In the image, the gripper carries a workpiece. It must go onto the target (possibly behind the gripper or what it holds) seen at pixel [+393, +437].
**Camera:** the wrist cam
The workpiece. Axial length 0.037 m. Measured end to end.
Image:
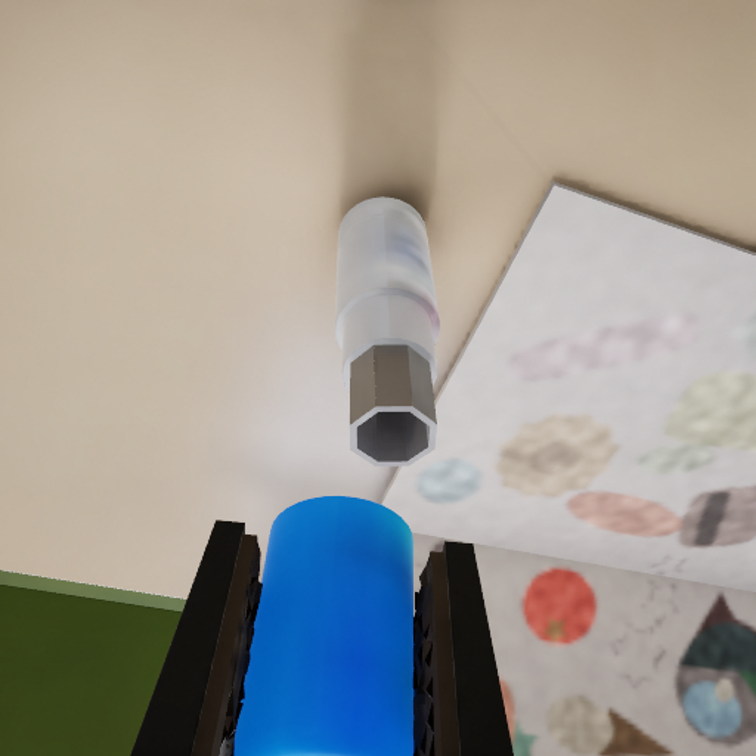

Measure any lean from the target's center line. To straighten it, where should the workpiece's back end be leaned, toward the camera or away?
It should be leaned toward the camera.
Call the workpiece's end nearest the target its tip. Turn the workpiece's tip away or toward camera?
away
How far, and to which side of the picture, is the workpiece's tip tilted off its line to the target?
3° to the right
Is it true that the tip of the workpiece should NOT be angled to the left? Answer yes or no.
no
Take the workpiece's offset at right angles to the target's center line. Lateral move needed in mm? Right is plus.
9.8 mm
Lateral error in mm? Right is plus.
-9.8 mm
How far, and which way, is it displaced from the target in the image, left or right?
9.8 mm left
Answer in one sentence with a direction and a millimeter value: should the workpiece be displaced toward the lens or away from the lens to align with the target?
It should be displaced 6.1 mm away from the lens.
